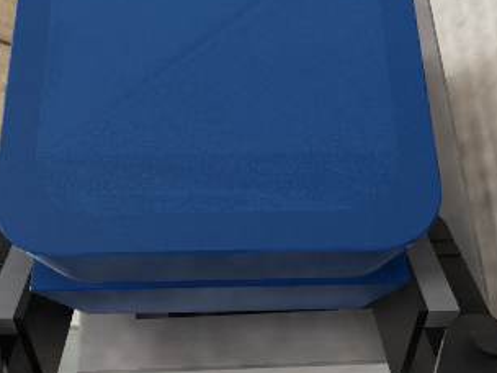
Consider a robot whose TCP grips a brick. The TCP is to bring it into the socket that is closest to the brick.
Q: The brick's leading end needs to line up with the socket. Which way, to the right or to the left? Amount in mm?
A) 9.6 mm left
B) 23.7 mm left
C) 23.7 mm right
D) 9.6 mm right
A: D

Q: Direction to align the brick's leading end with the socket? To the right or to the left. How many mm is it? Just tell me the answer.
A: Right, 9.6 mm

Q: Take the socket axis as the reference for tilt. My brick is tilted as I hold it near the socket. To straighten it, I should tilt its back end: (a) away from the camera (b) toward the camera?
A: a

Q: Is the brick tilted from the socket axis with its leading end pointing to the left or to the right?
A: Left

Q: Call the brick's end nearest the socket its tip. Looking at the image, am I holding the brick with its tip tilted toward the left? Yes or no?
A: Yes

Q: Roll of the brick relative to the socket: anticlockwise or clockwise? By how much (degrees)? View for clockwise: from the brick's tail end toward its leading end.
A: Clockwise, 1°

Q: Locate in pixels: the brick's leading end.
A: (221, 181)

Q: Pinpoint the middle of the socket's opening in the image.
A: (262, 185)

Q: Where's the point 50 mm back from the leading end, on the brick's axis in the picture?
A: (217, 79)

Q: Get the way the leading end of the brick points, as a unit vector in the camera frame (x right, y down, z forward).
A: [0.00, 0.32, 0.95]

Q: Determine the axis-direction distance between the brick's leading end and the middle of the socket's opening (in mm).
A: 5.6 mm

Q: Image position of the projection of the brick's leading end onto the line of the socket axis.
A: (261, 177)

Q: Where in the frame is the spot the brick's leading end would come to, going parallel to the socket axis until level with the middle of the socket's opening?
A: (224, 189)
